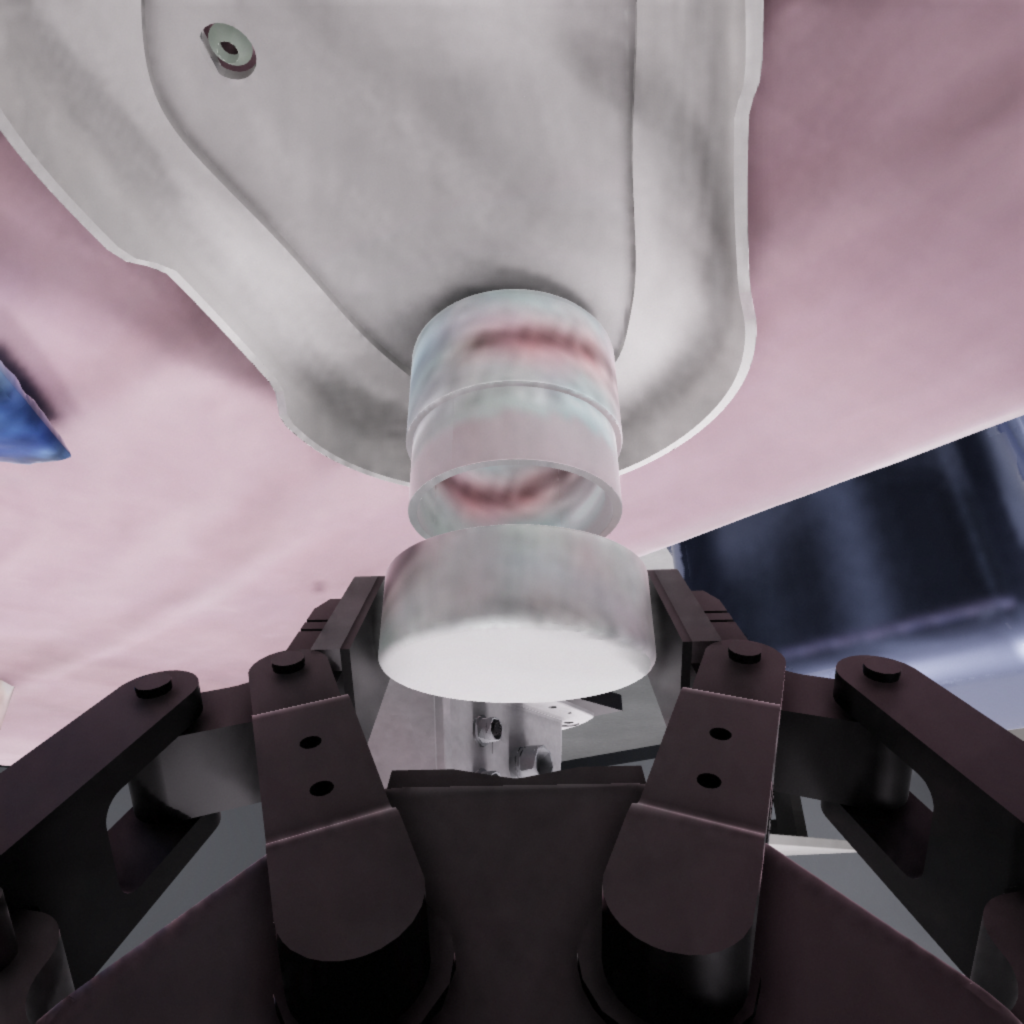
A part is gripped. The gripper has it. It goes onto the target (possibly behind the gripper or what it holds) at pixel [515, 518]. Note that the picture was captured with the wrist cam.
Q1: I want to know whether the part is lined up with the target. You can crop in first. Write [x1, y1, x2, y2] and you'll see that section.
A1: [270, 340, 700, 770]
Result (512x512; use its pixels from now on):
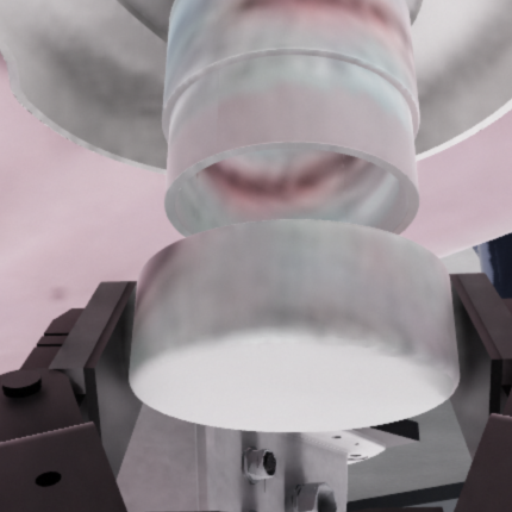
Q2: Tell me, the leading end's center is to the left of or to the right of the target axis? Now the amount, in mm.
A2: 0.1 mm right
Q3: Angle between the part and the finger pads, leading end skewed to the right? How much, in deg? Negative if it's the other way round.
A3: +1
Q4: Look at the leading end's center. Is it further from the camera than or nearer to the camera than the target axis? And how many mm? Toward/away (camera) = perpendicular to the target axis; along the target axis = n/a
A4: 7.4 mm further
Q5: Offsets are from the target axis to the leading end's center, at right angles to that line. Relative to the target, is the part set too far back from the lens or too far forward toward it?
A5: Too far back from the lens, 7.4 mm.
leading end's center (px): (293, 289)
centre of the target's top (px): (291, 212)
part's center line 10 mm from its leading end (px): (293, 343)
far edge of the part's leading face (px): (294, 342)
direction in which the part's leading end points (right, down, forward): [0.00, -0.88, 0.48]
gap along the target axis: 12.0 mm
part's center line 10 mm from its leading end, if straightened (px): (294, 343)
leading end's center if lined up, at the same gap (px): (292, 273)
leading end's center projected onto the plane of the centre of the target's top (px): (292, 230)
